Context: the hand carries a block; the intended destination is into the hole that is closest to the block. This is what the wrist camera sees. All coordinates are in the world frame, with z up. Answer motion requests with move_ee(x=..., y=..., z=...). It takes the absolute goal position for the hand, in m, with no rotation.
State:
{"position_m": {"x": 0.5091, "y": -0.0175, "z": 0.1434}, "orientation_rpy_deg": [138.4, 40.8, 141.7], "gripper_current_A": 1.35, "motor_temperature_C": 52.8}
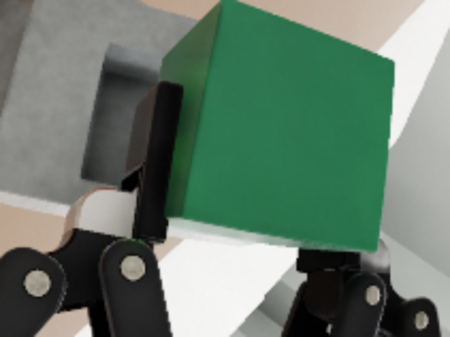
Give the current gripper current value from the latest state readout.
1.35 A
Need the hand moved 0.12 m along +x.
move_ee(x=0.6291, y=-0.0175, z=0.1434)
